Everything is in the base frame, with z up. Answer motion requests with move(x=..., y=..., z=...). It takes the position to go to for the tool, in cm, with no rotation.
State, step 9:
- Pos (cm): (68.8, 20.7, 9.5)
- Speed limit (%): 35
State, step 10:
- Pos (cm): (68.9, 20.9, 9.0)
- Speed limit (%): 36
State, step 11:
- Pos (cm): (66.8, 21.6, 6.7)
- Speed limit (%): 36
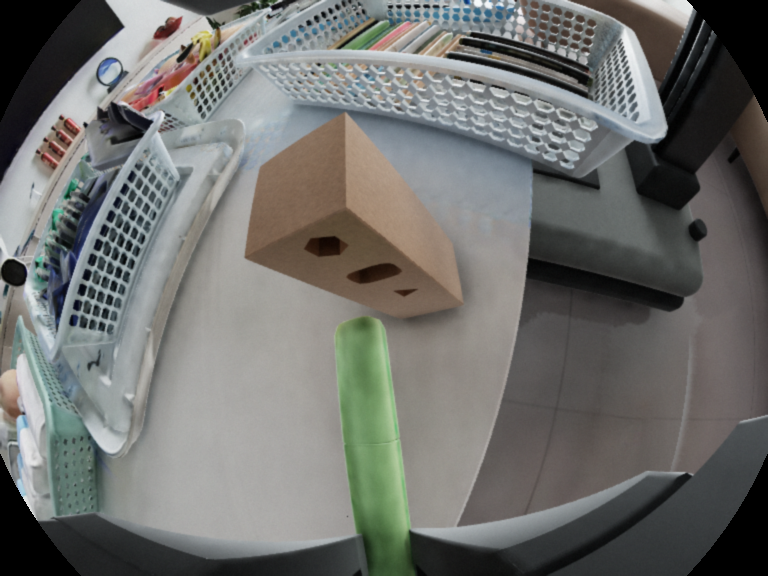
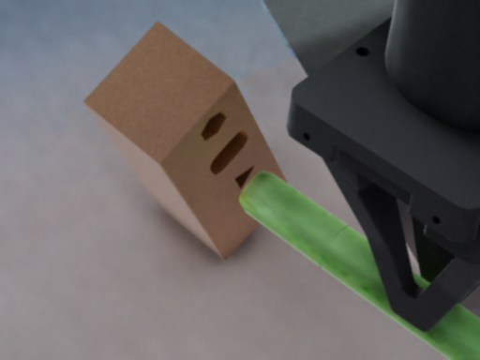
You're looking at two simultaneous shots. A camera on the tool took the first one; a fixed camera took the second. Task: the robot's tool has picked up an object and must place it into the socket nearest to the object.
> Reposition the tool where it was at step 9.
move(x=68.8, y=20.7, z=9.5)
